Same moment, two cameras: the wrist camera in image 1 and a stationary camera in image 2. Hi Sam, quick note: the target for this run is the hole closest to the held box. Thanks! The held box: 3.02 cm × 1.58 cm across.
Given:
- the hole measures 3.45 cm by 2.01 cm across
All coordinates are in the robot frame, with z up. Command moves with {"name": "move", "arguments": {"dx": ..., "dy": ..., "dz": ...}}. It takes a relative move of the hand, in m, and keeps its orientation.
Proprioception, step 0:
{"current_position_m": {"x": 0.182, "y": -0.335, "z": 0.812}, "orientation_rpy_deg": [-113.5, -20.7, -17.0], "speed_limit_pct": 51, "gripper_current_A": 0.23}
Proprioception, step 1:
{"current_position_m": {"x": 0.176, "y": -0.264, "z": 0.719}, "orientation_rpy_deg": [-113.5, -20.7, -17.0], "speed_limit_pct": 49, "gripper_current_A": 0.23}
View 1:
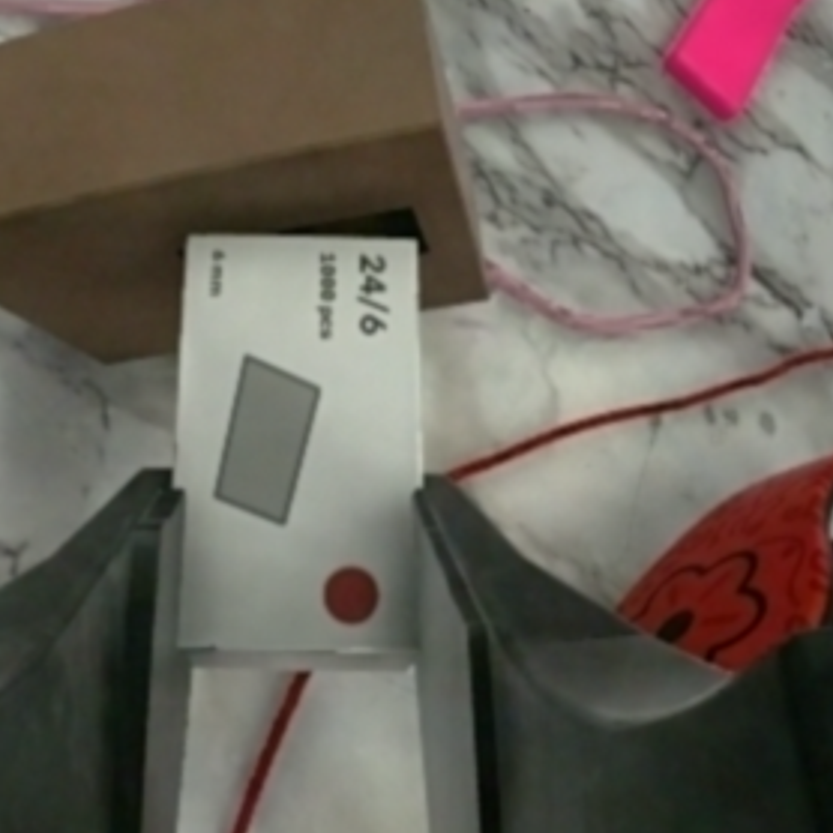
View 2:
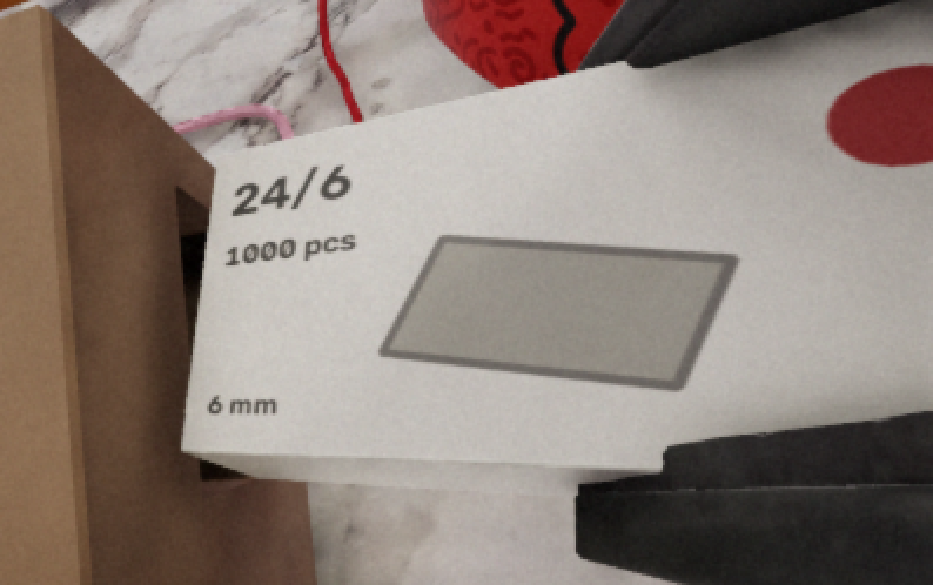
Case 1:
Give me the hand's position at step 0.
{"x": 0.182, "y": -0.335, "z": 0.812}
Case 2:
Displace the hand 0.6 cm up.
{"name": "move", "arguments": {"dx": 0.000, "dy": 0.000, "dz": 0.006}}
